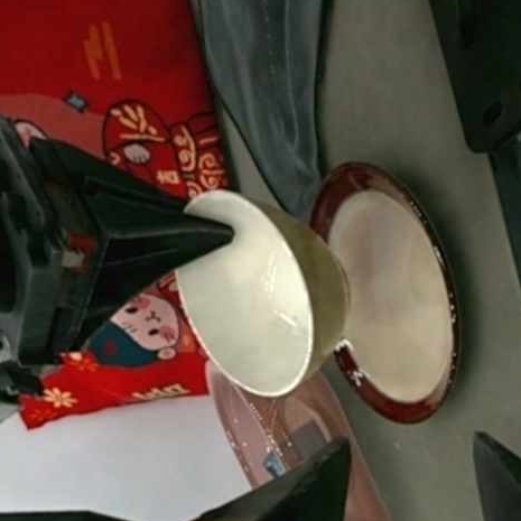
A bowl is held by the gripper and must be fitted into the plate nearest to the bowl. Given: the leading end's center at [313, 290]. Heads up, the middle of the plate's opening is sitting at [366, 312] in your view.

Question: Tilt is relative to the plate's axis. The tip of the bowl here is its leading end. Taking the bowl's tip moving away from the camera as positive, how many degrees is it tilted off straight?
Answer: 22.3°
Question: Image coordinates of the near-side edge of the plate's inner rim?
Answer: [448, 297]
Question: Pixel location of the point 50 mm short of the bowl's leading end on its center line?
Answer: [259, 301]
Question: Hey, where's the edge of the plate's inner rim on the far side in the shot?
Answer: [319, 320]
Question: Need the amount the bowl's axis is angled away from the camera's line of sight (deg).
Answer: 44.2°
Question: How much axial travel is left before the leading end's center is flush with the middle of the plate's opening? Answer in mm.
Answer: 38.7 mm
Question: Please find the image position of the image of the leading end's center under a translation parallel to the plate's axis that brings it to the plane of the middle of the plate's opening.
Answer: [357, 281]
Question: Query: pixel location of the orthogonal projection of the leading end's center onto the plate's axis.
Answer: [324, 323]
